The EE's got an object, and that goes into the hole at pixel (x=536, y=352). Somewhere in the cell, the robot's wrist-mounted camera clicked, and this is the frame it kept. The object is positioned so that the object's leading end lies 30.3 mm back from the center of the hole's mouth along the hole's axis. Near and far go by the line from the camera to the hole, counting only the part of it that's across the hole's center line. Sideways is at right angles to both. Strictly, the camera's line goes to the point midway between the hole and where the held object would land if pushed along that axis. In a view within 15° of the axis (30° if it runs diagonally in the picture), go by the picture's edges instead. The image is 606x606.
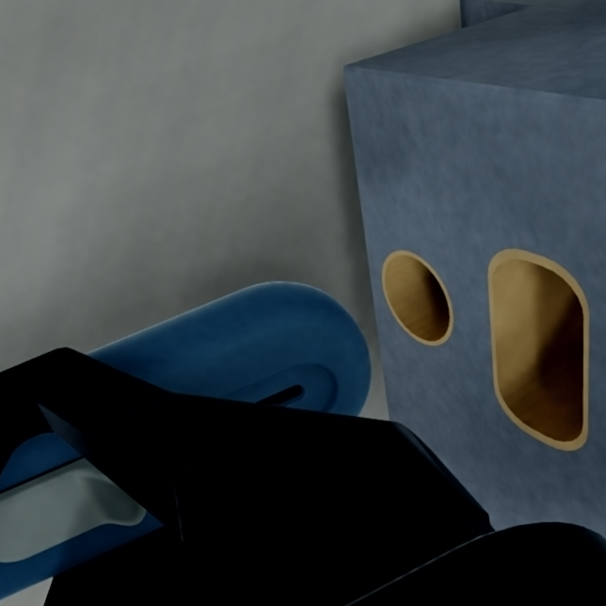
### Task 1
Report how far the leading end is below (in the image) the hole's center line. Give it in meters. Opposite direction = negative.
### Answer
-0.0167

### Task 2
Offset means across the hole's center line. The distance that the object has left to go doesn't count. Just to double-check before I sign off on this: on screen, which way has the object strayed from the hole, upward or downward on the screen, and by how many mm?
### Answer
Upward, 16.7 mm

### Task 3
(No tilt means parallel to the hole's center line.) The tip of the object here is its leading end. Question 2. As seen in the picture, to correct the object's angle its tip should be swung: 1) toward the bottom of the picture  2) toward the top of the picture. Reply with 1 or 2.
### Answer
2

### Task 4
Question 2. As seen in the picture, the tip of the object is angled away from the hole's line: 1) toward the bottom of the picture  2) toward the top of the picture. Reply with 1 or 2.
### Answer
1

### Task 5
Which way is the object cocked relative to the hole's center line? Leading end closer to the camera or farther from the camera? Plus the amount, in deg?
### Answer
Closer, 18°

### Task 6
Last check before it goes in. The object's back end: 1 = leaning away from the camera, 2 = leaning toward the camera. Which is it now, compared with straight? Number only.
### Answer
1
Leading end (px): [363, 339]
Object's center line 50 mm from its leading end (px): [63, 468]
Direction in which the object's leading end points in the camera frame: [0.91, -0.37, 0.18]
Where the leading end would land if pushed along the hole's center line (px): [492, 269]
